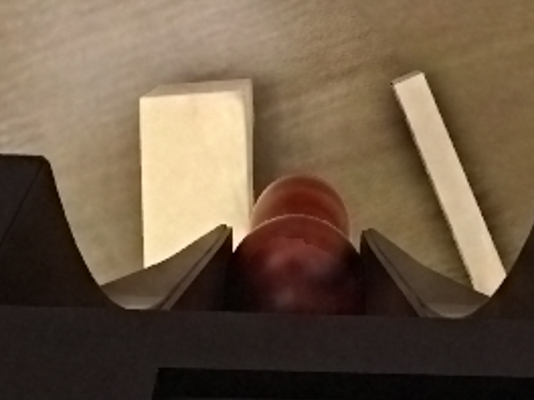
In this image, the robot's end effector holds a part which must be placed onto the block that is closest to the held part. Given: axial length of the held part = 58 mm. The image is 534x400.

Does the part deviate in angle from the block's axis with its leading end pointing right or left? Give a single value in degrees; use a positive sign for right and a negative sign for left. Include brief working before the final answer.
Leading end at (300, 223)
50 mm back along its center line: (294, 300)
If it were straight, that would be at (298, 305)
The difference has a component of 4.4 px left
At about 5.46 px/mm, that's 4.4 / 5.46 = 0.8 mm
Its tail end leans asin(0.8 / 50) = 1° that way, so its leading end points right
So: 1

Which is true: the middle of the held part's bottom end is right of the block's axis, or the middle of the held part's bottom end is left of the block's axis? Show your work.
Leading end at (300, 223), block at (195, 211)
Gap along the axis ≈ 15.6 mm
Pushed straight on, it lands at (301, 205)
Its miss has a component of 100.0 px right
Scale that way ≈ 3.72 px/mm
Offset = 100.0 / 3.72 = 26.9 mm
So: right

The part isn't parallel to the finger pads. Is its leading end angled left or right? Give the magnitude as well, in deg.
right, 1 deg

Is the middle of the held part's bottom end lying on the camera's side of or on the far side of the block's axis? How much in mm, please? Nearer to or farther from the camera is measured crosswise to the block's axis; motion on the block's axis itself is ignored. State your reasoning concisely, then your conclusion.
Leading end at (300, 223), block at (195, 211)
Gap along the axis ≈ 15.6 mm
Pushed straight on, it lands at (301, 205)
Its miss has a component of 33.7 px towards the camera
Scale that way ≈ 3.91 px/mm
Offset = 33.7 / 3.91 = 8.6 mm
So: camera's side, 8.6 mm
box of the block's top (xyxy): [138, 89, 256, 338]
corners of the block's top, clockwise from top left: (138, 97), (244, 89), (256, 329), (144, 338)
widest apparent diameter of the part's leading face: 103 px
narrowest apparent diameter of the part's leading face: 97 px
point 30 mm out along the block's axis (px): (176, 248)
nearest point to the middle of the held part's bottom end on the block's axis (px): (186, 229)
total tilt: 1 deg
